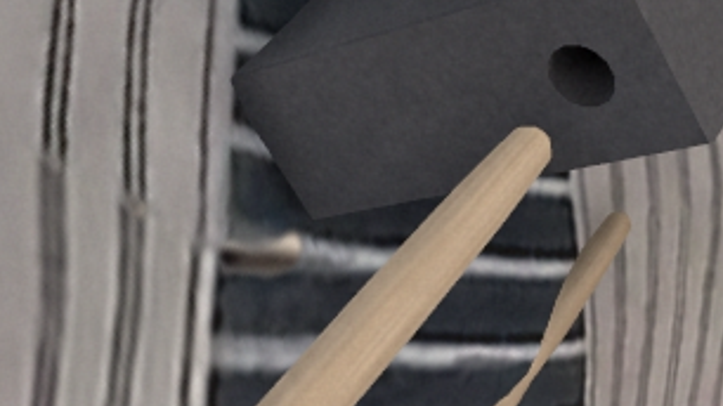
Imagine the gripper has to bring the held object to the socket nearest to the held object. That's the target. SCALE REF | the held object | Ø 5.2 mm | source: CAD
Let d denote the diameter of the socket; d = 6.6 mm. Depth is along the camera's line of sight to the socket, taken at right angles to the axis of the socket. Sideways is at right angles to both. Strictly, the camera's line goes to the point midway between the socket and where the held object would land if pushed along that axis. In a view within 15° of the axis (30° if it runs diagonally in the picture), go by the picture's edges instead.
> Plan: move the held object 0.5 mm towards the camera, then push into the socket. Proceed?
Not yet. Tilt the held object's back end 2.8° right, pivoting on its leading end. Then make that move, and guide it straight in.
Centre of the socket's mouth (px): [581, 76]
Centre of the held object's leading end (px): [536, 140]
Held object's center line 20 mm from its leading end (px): [414, 280]
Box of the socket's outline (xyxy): [547, 45, 615, 106]
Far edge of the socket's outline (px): [564, 98]
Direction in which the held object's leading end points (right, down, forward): [0.52, -0.56, 0.64]
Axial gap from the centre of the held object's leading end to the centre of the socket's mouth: 9.2 mm
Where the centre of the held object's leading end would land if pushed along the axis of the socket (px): [580, 81]
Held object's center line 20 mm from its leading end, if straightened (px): [424, 288]
